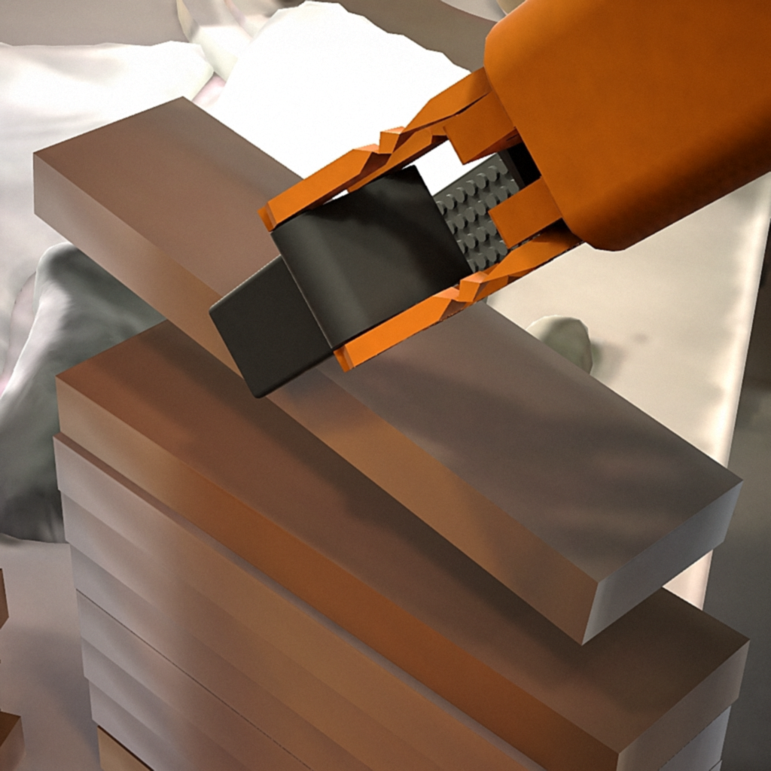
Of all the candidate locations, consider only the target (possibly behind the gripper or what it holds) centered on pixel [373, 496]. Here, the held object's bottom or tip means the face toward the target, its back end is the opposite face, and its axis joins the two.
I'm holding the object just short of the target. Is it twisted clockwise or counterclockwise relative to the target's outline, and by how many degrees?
Clockwise, 2 degrees.
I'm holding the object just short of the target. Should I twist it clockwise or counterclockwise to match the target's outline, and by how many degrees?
Counterclockwise, 2 degrees.
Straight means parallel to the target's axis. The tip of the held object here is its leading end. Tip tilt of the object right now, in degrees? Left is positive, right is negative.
+5°
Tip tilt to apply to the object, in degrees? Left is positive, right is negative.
-5°
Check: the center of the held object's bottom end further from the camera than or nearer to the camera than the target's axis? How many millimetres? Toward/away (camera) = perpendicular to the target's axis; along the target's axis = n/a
further, 9.4 mm
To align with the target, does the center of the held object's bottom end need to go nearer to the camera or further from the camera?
nearer
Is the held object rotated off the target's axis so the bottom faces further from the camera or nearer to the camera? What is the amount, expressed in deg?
further, 4°
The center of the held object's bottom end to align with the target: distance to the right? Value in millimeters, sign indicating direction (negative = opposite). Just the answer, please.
5.5
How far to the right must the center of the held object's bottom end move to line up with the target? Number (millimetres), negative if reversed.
5.5
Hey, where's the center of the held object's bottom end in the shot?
(352, 364)
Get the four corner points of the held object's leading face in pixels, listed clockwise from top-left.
(34, 213), (180, 154), (723, 541), (581, 645)
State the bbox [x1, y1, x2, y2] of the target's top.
[52, 305, 752, 755]
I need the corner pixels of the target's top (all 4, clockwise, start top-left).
(52, 375), (192, 305), (752, 638), (619, 755)
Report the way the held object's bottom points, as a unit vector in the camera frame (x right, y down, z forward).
[-0.11, 0.76, 0.64]
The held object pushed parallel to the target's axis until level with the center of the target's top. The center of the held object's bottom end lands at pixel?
(349, 469)
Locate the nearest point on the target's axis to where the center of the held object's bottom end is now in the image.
(376, 390)
